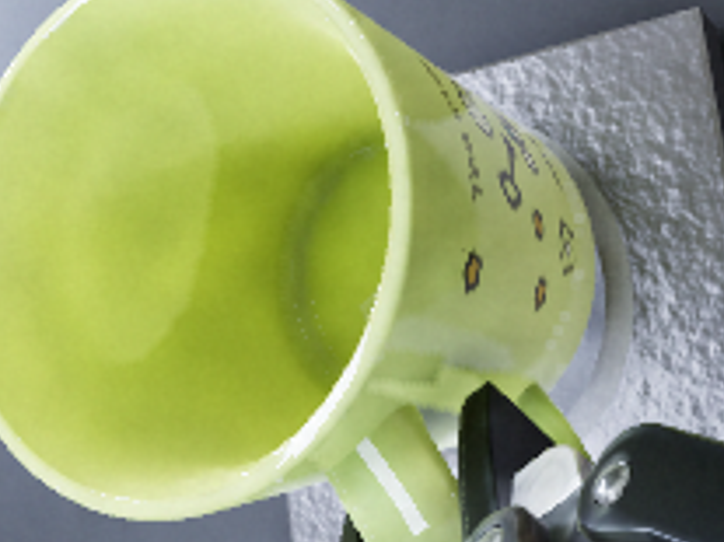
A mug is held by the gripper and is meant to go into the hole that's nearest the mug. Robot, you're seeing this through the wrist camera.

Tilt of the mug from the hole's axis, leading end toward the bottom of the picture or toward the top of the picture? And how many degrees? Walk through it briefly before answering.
Leading end at (435, 271)
50 mm back along its center line: (323, 250)
If it were straight, that would be at (313, 278)
The difference has a component of 27.0 px toward the top of the picture
At about 5.1 px/mm, that's 27.0 / 5.1 = 5.3 mm
Its tail end leans asin(5.3 / 50) = 6° that way, so its leading end points toward the bottom of the picture
Answer: Down, 6°
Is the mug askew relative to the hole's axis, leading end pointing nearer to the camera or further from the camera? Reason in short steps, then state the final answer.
If it were straight, the mug would be seen about 29° from end-on
It's seen about 26° from end-on
Its tail end leans 29 - 26 = 3° nearer to the camera, so its leading end points further from the camera
Answer: Further
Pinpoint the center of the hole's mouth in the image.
(447, 300)
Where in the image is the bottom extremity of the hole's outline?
(461, 467)
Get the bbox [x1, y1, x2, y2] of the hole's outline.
[310, 135, 604, 466]
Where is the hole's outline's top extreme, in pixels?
(433, 136)
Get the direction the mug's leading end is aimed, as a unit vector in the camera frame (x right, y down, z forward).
[0.35, 0.14, 0.93]
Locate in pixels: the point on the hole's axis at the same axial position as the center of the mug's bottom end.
(432, 301)
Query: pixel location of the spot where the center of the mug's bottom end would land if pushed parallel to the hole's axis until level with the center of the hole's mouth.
(449, 270)
